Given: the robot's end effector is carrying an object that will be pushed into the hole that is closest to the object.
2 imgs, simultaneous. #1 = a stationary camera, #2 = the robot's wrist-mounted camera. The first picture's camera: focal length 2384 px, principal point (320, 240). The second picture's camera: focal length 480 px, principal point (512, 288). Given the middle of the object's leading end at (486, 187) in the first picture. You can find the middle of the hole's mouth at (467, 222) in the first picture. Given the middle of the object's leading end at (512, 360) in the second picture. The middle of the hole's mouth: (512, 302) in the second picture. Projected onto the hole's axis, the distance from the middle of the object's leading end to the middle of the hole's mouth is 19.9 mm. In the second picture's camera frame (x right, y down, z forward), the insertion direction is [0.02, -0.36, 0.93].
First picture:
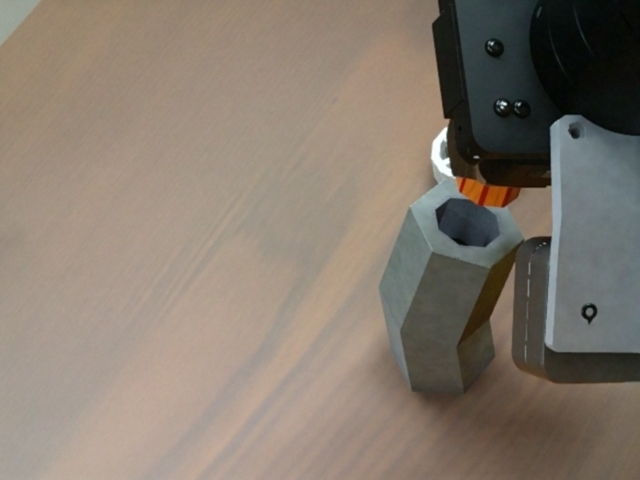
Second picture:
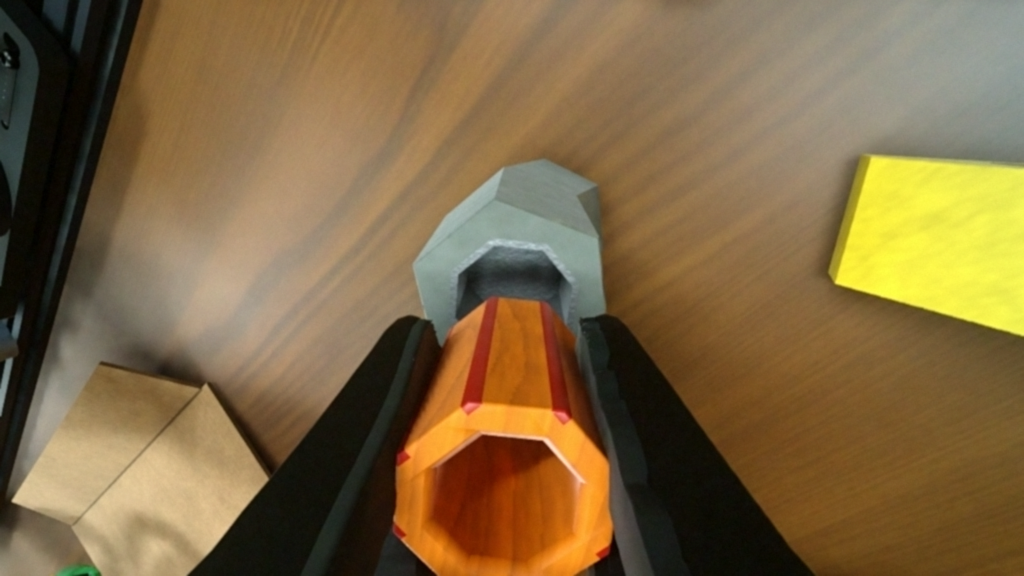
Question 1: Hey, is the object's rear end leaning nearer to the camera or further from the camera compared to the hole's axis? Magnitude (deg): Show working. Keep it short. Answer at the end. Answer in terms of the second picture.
If it were straight, the object would be seen about 30° from end-on
It's seen about 24° from end-on
Its rear end leans 30 - 24 = 6° nearer to the camera, so its leading end points further from the camera
Answer: 6° nearer

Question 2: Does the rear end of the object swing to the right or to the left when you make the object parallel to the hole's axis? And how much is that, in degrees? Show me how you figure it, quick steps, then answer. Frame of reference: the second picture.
Leading end at (512, 360)
30 mm back along its center line: (506, 479)
If it were straight, that would be at (505, 506)
The difference has a component of 0.2 px to the left
At about 9.71 px/mm, that's 0.2 / 9.71 = 0.0 mm
Its rear end leans asin(0.0 / 30) = 0° that way
Answer: 0°

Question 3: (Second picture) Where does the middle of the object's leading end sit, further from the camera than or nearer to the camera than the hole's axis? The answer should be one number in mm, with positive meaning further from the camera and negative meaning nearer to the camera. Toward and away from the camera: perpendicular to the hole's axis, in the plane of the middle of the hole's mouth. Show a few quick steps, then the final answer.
The second picture: leading end at (512, 360), hole at (512, 302)
The first picture: leading end at (486, 187), hole at (467, 222)
Let g be the gap along the axis, d the offset away from the second picture's camera, and s the offset to the right in the second picture
s ≈ 0.5 mm
In the second picture it looks 9.5 mm out along the axis: 0.39 g + 0.92 d - 0.01 s = 9.5
In the first picture it looks 13.5 mm out along the axis: 0.73 g - 0.61 d + 0.32 s = 13.5
Solving: g = 19.9 mm, d = 1.9 mm
Answer: 1.9

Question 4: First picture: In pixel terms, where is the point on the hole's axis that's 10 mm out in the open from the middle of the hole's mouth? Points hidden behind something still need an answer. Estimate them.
(475, 202)

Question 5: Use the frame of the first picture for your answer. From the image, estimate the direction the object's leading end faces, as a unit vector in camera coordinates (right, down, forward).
[-0.22, 0.75, 0.63]

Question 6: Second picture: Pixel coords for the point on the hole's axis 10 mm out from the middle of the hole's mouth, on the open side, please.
(511, 323)

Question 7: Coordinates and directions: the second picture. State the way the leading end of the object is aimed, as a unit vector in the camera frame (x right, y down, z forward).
[0.02, -0.26, 0.97]

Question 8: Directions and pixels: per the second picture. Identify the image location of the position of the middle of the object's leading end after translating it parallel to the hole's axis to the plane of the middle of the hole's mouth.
(514, 310)

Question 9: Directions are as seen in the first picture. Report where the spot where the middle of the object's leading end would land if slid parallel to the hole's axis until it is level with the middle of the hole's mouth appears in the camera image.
(469, 226)

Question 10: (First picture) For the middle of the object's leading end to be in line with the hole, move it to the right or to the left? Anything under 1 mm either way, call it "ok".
left

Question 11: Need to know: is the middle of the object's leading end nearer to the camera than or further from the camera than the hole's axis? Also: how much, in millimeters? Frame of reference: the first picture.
1.5 mm nearer

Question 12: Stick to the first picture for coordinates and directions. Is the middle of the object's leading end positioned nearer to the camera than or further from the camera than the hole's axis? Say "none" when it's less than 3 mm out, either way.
none
